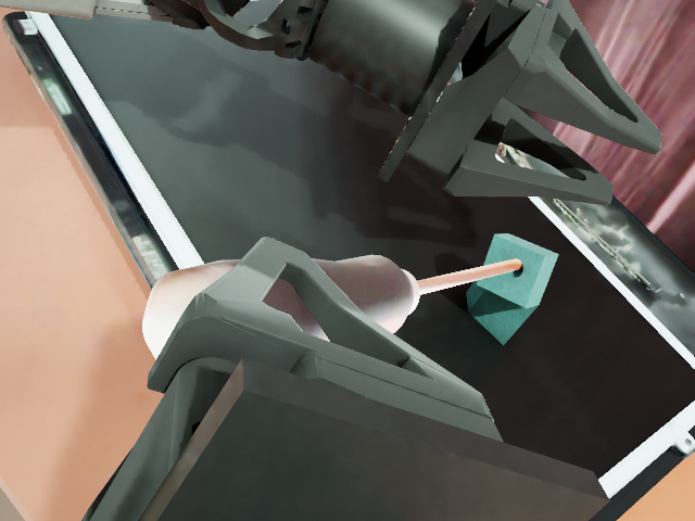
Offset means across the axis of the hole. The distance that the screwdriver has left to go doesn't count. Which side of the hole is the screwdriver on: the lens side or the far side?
the lens side
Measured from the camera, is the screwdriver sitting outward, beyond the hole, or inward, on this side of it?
Inward
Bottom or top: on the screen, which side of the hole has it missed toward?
top
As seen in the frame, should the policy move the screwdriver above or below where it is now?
Below
